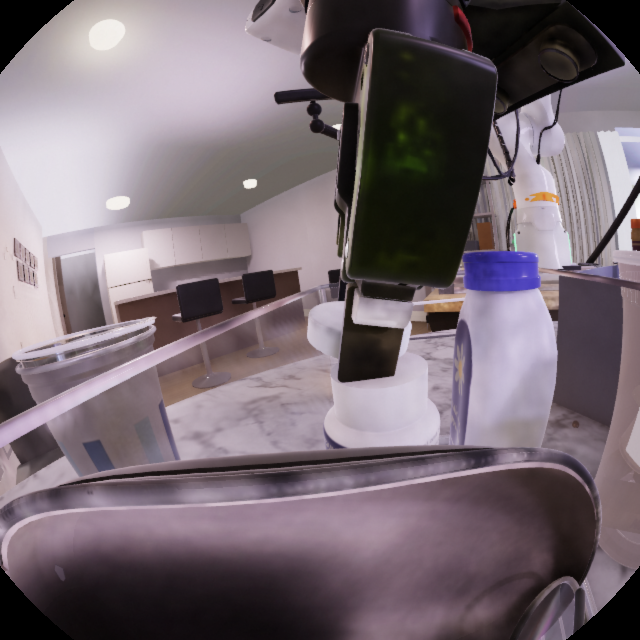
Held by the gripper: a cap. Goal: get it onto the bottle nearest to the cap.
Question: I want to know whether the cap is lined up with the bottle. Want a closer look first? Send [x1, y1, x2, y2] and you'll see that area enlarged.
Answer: [250, 260, 440, 450]
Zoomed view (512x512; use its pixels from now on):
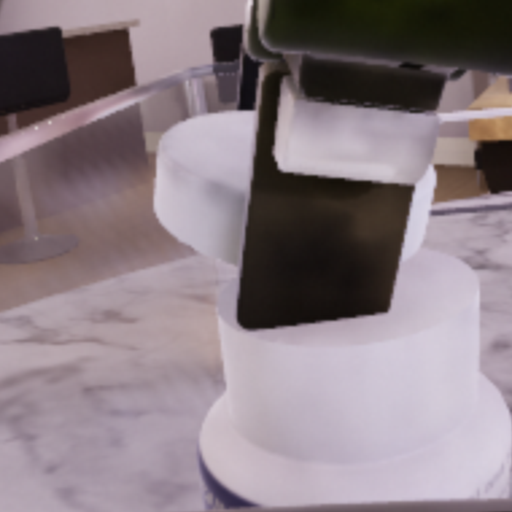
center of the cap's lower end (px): (290, 212)
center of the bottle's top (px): (347, 287)
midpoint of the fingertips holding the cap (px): (291, 254)
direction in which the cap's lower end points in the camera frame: [-0.07, 0.94, 0.35]
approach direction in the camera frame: [0.14, 0.97, 0.19]
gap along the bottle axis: 8.4 mm
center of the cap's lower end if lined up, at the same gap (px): (343, 235)
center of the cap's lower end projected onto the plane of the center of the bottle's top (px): (294, 258)

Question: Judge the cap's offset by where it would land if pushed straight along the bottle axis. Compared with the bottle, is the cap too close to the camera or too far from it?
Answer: Too far

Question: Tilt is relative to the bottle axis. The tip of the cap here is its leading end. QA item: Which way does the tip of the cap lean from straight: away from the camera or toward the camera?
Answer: The tip leans 7.9° away from the camera.

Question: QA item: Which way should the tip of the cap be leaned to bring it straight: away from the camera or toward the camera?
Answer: The tip should be leaned 7.9° toward the camera.

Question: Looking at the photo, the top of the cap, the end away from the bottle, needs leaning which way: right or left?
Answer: left

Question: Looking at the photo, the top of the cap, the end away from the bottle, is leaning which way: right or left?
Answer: right
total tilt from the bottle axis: 15.0 degrees
